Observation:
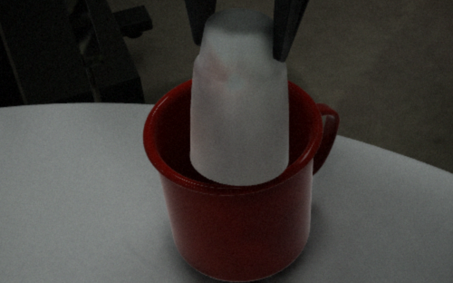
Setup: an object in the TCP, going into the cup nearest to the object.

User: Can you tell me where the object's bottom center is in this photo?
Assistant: (239, 157)

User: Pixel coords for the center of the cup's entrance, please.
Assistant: (231, 124)

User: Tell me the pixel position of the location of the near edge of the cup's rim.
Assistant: (236, 184)

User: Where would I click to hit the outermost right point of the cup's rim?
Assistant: (313, 117)

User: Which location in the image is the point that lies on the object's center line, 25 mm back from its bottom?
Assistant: (241, 110)

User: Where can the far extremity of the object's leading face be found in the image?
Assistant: (235, 131)

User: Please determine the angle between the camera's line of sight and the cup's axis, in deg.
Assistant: 48 degrees

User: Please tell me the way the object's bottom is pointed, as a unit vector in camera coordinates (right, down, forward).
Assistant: [-0.02, 0.85, 0.53]

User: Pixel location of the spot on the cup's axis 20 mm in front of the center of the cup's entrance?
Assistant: (228, 94)

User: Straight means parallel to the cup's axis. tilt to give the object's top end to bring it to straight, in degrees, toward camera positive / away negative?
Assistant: +11°

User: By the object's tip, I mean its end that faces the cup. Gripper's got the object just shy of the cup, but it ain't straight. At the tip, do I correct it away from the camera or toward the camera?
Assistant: Away

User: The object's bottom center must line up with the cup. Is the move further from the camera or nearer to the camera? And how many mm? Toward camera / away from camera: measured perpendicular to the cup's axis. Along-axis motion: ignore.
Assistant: Further, 38 mm

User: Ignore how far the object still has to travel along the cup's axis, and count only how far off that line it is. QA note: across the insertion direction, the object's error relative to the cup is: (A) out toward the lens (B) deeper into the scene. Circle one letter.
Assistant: A

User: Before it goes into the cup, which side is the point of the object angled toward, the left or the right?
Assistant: It's angled toward the left.

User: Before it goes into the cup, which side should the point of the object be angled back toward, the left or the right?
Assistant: It should be angled back toward the right.

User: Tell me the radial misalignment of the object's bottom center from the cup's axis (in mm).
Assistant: 38 mm
